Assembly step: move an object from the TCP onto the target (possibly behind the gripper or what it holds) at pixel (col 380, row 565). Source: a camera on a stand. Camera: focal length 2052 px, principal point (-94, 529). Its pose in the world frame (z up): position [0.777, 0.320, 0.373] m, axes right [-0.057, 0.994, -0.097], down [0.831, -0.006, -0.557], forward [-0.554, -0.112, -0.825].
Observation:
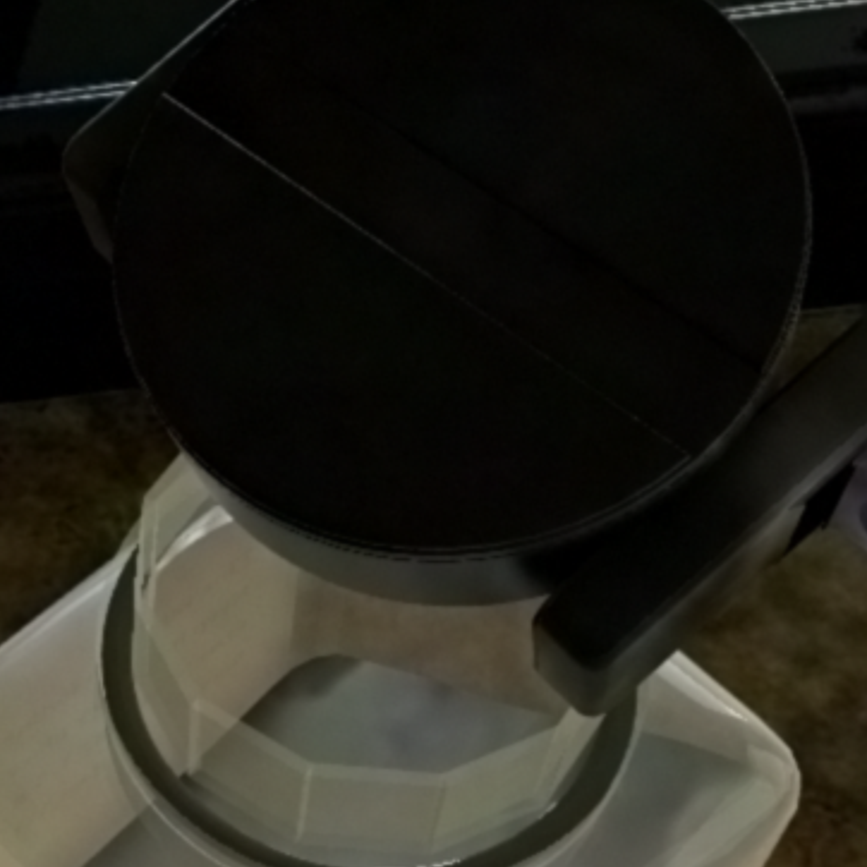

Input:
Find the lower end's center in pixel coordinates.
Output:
(459, 307)
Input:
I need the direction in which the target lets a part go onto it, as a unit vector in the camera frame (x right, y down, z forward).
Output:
[0.10, 0.56, 0.83]
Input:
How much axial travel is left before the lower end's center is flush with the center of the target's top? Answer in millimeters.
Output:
28 mm
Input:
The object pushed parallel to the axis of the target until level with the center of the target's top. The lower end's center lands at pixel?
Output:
(424, 487)
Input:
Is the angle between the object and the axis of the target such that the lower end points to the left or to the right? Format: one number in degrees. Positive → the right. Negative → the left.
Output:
+8
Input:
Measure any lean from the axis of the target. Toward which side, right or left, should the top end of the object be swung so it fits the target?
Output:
right
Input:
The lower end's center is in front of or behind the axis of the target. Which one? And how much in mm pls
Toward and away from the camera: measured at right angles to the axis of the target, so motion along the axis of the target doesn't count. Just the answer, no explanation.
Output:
behind, 10 mm
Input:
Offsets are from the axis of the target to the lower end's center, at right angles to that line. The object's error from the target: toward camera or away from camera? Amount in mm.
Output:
Away from camera, 10 mm.
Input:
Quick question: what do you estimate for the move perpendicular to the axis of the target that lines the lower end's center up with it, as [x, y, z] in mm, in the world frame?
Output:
[9.3, -5.0, 0.0]
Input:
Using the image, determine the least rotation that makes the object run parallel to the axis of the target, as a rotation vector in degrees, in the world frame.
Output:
[-12, -18, 0]
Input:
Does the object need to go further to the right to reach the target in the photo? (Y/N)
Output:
N
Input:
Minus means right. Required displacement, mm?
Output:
3 mm
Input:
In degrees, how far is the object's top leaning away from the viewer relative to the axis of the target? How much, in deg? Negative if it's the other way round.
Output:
-20
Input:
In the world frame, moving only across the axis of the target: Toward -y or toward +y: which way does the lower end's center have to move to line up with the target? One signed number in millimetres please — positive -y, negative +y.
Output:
+5
